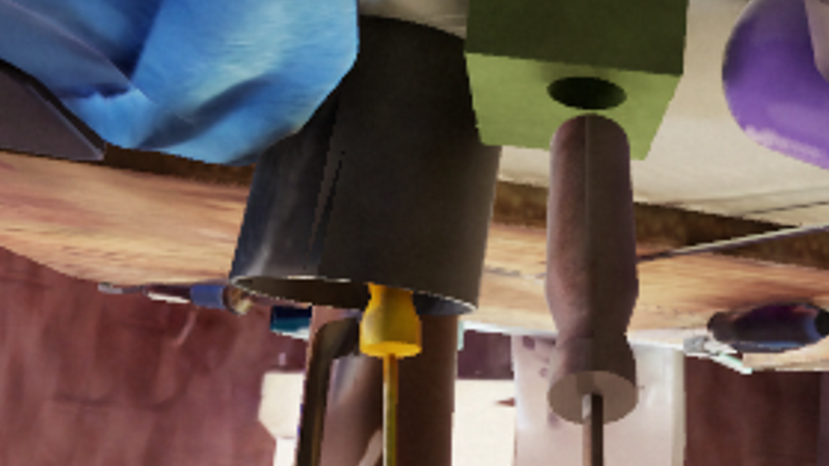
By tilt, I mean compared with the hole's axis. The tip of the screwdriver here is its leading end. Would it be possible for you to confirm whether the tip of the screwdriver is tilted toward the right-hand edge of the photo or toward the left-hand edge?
It is tilted toward the left-hand edge.
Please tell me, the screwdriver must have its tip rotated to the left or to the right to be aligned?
To the right.
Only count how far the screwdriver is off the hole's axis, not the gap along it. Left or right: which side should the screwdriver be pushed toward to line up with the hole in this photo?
left
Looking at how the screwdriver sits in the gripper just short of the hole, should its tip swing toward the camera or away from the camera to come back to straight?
Its tip should swing 35° toward the camera.
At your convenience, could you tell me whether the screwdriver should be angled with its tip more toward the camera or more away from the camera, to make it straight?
Toward
